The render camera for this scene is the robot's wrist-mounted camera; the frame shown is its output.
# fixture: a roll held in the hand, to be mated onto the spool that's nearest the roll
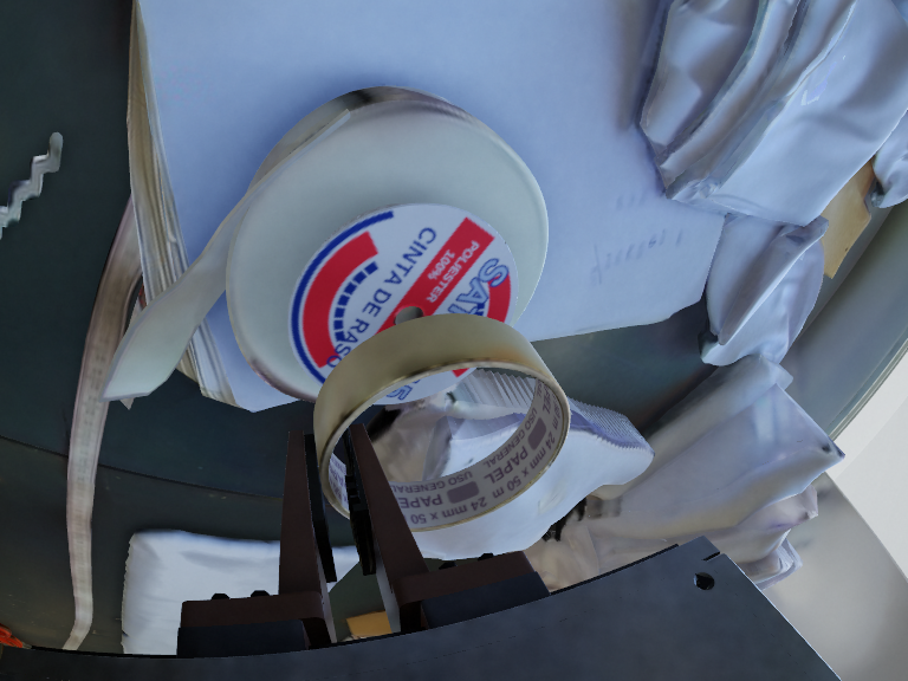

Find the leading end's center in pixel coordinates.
x=433, y=413

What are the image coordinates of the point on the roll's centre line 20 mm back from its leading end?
x=450, y=458

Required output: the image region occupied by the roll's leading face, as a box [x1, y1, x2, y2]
[313, 312, 541, 486]

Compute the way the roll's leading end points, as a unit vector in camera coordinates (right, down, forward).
[-0.29, -0.58, 0.76]

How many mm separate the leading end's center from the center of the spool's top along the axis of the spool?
21 mm

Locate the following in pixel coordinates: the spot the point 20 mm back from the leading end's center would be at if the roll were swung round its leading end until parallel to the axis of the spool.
x=454, y=459

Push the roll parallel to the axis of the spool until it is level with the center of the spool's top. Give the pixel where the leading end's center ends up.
x=415, y=373

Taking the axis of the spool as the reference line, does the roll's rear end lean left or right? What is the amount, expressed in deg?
left, 3°

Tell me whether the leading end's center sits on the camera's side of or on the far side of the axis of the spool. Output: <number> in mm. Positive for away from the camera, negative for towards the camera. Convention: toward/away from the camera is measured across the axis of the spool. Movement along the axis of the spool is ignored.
24

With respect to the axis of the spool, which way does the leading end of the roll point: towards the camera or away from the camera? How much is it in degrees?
away, 5°

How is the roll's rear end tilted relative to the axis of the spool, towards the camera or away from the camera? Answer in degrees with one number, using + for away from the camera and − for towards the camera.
-5
